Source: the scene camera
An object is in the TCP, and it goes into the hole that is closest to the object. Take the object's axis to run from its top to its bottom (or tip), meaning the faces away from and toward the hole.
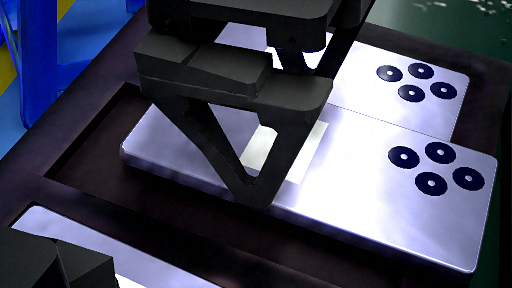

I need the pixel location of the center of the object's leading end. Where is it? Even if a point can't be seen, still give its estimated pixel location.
(311, 166)
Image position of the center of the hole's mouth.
(243, 180)
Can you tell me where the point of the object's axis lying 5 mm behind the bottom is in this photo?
(313, 158)
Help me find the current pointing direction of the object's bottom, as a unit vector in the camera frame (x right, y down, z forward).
[-0.11, 0.72, 0.68]
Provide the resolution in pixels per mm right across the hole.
2.2
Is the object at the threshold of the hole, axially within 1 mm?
no
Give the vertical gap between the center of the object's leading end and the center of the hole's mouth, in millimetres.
5.2 mm
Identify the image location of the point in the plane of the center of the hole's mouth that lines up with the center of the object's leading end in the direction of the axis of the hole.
(309, 174)
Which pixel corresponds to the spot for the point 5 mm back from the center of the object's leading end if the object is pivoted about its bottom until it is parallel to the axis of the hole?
(313, 158)
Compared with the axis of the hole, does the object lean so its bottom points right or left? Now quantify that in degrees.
left, 1°
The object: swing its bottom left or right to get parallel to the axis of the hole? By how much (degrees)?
right, 1°
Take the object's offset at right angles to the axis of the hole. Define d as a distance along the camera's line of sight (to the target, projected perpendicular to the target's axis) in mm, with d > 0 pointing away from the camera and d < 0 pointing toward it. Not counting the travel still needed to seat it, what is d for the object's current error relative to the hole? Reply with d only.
11.3
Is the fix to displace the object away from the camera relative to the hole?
No
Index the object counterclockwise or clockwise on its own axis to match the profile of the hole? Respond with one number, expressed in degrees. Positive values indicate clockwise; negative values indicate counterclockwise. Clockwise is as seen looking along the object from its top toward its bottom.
1
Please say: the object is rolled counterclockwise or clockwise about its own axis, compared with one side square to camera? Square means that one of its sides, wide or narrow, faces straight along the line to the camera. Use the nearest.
clockwise
